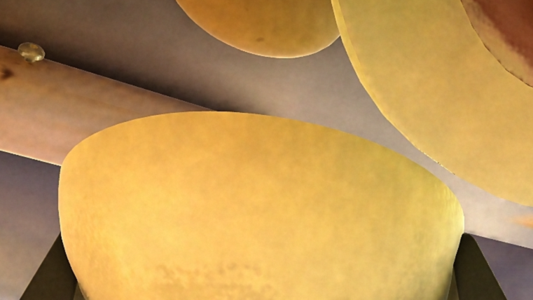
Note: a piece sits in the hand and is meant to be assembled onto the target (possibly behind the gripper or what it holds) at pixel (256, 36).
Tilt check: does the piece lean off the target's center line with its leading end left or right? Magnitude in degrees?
1° left
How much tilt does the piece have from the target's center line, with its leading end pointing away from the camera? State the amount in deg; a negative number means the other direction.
3
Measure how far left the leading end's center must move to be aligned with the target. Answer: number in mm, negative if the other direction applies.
5.0
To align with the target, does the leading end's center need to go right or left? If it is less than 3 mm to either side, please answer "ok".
Left
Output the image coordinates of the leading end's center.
(268, 211)
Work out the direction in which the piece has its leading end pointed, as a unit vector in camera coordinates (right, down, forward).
[0.05, -0.83, 0.56]
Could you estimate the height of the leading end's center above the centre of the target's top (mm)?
35.9
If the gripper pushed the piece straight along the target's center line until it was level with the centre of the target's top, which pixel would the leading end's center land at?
(282, 38)
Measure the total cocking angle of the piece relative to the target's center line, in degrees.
4
